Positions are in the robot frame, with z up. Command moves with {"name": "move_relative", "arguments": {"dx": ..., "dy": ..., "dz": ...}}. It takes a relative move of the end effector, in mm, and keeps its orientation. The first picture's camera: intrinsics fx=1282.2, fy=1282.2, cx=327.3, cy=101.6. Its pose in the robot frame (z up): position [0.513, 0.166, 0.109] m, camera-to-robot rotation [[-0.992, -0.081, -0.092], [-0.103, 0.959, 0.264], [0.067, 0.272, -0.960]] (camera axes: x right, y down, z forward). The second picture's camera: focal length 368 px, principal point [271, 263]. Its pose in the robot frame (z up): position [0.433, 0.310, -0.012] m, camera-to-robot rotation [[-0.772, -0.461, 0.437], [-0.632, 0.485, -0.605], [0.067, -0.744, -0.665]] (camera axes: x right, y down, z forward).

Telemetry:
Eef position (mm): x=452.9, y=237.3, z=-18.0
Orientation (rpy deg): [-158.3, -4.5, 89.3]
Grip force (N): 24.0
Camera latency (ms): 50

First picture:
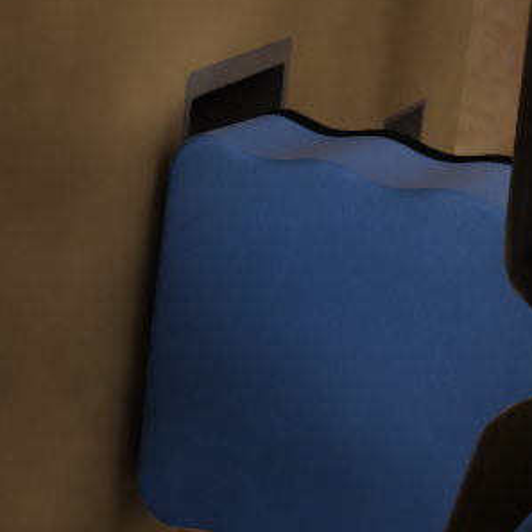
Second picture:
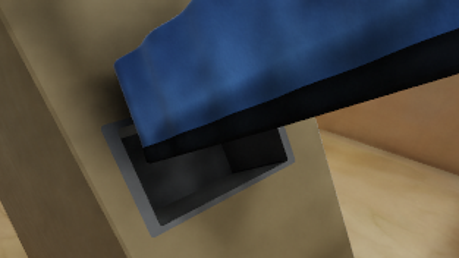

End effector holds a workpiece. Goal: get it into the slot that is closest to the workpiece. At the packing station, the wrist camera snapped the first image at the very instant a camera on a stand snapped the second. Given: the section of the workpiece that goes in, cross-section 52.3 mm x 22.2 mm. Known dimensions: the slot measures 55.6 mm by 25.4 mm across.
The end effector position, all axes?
x=452.9, y=237.3, z=-18.0
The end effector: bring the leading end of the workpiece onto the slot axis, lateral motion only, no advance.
{"name": "move_relative", "arguments": {"dx": -6.0, "dy": -0.4, "dz": -10.5}}
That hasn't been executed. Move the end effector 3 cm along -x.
{"name": "move_relative", "arguments": {"dx": -30.0, "dy": 0.0, "dz": 0.0}}
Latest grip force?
24.0 N
